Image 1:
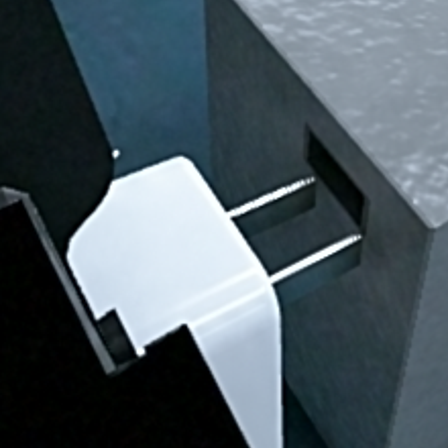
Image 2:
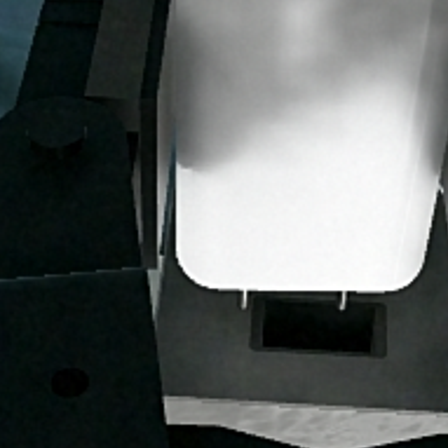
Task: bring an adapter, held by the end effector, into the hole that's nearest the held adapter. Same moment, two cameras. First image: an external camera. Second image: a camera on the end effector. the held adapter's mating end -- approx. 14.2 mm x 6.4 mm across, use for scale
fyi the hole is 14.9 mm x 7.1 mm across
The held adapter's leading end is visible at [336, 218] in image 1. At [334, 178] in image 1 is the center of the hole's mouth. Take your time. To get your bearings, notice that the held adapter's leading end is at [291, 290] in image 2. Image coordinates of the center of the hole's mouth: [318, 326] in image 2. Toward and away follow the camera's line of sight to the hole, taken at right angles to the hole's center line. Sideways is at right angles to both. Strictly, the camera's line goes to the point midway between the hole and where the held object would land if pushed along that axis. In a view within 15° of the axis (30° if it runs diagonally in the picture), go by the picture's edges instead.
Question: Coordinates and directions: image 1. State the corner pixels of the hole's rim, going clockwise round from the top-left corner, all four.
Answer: [309, 128], [364, 196], [360, 228], [307, 161]
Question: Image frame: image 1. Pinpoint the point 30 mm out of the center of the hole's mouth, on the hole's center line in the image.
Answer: [120, 277]
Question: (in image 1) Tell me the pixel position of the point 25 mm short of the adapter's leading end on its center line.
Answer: [161, 302]
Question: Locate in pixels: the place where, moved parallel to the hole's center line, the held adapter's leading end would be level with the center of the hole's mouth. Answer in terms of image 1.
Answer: [346, 213]
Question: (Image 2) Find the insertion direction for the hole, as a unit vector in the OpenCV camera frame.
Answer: [-0.03, 0.74, 0.67]
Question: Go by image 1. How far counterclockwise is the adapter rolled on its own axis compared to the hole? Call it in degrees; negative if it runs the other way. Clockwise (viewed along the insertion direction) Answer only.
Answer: 4
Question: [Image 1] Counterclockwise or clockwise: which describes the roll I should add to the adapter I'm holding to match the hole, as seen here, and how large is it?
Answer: Clockwise, 4°.
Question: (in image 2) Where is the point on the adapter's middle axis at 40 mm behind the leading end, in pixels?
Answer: [311, 78]
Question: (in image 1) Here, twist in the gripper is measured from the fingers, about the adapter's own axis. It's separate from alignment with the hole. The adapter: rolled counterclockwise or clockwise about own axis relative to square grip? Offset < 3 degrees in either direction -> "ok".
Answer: ok
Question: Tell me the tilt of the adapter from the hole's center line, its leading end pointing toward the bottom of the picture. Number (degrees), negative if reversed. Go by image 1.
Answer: 1
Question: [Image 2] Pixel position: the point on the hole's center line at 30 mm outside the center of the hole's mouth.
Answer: [331, 176]
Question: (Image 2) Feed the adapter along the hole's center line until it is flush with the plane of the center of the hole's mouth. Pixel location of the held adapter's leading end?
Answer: [291, 298]
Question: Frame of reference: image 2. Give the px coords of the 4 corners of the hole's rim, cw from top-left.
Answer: [262, 300], [376, 306], [376, 353], [259, 346]
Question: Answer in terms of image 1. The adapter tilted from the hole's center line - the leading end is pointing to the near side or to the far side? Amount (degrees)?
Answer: Near side, 1 degree
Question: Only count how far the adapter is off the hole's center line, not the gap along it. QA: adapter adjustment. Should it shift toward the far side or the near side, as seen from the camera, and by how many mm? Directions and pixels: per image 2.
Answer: Near side, 4 mm
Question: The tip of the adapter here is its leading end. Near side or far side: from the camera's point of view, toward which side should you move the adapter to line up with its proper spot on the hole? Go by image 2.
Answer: Near side
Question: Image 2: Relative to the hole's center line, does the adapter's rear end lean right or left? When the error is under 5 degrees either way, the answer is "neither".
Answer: neither
